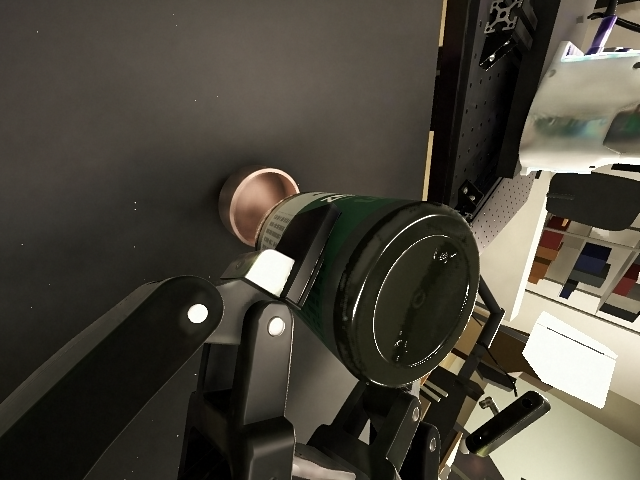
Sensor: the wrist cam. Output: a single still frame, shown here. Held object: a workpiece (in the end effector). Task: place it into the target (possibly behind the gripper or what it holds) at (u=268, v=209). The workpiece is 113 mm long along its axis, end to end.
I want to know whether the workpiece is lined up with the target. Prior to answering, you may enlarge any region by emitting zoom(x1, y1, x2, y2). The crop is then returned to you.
zoom(210, 80, 570, 440)
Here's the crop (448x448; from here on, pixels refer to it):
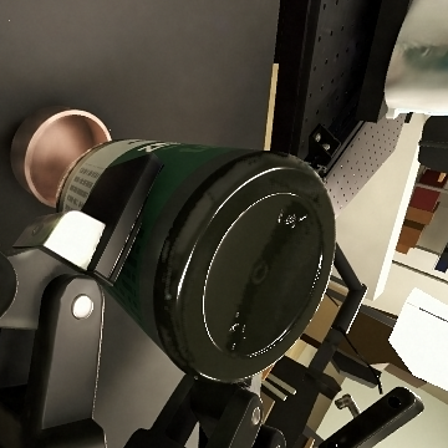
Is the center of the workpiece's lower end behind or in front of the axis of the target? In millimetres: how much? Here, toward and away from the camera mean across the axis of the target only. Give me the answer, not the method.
behind, 18.7 mm
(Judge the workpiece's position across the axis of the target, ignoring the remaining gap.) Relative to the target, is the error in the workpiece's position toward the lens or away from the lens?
Away from the lens
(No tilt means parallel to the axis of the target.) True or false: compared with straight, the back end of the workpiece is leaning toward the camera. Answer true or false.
true
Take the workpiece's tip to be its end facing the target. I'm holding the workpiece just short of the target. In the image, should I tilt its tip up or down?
Up
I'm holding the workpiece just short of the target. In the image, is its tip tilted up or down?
Down
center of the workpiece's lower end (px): (98, 195)
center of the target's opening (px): (73, 161)
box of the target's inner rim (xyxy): [28, 114, 110, 205]
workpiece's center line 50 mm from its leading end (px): (144, 217)
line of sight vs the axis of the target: 35.2°
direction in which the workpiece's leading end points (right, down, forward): [-0.49, -0.19, 0.85]
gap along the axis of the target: 8.9 mm
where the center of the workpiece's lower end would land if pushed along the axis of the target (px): (89, 190)
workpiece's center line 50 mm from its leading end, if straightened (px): (163, 231)
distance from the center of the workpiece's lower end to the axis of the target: 21.2 mm
